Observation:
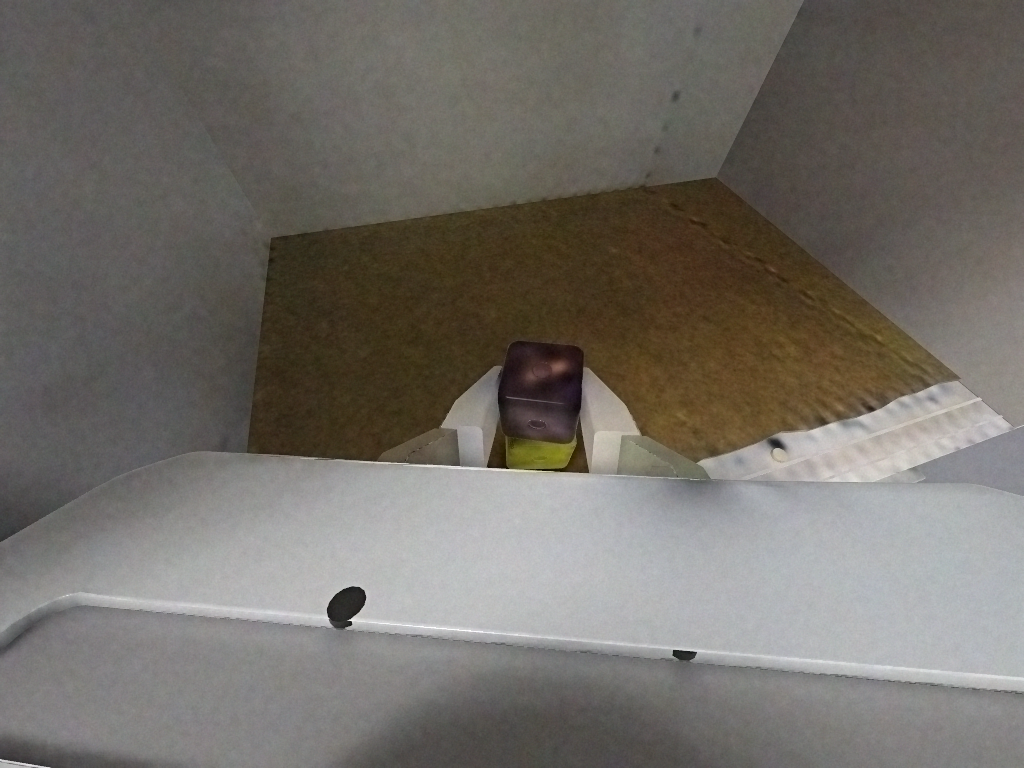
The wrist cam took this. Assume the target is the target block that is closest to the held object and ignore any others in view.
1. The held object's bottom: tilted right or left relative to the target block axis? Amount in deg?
right, 4°
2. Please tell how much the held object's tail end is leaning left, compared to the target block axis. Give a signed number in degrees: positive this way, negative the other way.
4
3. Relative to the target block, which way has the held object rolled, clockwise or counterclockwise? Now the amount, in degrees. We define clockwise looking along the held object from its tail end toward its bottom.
clockwise, 12°
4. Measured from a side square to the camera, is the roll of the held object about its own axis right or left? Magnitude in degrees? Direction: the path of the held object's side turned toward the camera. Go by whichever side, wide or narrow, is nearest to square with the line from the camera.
left, 5°
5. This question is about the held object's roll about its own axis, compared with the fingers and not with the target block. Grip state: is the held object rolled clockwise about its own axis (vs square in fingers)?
yes
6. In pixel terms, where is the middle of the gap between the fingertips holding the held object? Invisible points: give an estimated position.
(540, 382)
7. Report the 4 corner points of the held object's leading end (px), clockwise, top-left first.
(513, 382), (576, 389), (572, 446), (502, 438)
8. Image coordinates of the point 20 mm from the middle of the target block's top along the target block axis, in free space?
(543, 394)
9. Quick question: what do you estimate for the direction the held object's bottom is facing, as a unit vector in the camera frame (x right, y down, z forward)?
[0.05, 0.59, 0.80]
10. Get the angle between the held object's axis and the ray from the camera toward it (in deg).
32°
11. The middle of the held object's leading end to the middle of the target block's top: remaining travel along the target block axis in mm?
2.3 mm
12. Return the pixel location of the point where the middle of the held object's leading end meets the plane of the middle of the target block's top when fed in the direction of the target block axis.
(540, 414)
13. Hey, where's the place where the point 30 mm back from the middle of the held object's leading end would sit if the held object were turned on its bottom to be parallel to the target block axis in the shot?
(546, 380)
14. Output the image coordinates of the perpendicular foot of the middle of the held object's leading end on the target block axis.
(540, 412)
